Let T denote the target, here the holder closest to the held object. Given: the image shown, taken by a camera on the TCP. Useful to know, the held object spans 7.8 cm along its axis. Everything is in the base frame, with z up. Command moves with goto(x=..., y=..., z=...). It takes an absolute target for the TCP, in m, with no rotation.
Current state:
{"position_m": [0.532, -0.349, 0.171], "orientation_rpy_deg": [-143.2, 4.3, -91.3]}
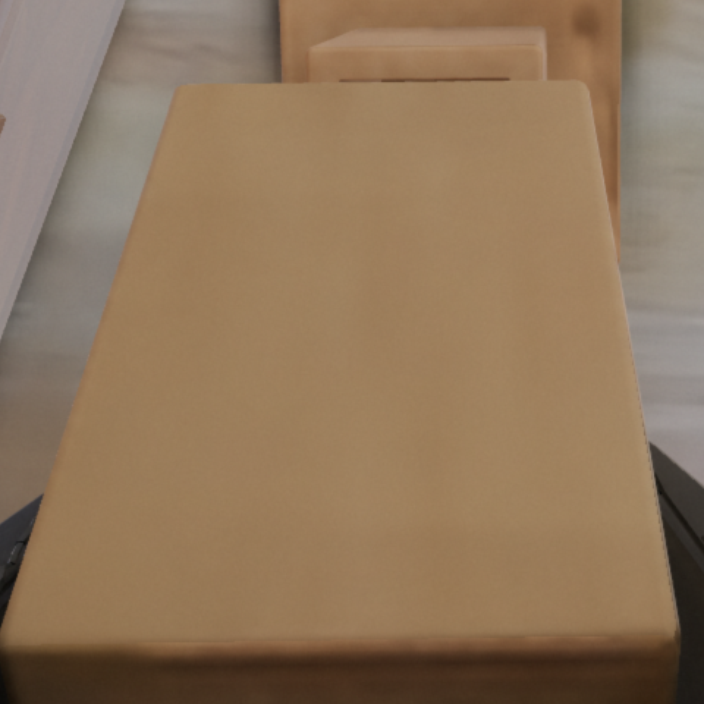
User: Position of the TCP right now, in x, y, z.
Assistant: [0.532, -0.349, 0.171]

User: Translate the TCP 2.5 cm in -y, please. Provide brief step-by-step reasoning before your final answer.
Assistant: Now at [0.532, -0.349, 0.171]
Move by [0.000, -0.025, 0.000]
x: 0.532 + 0.000 = 0.532
y: -0.349 - 0.025 = -0.374
z: 0.171 + 0.000 = 0.171
Answer: goto(x=0.532, y=-0.374, z=0.171)
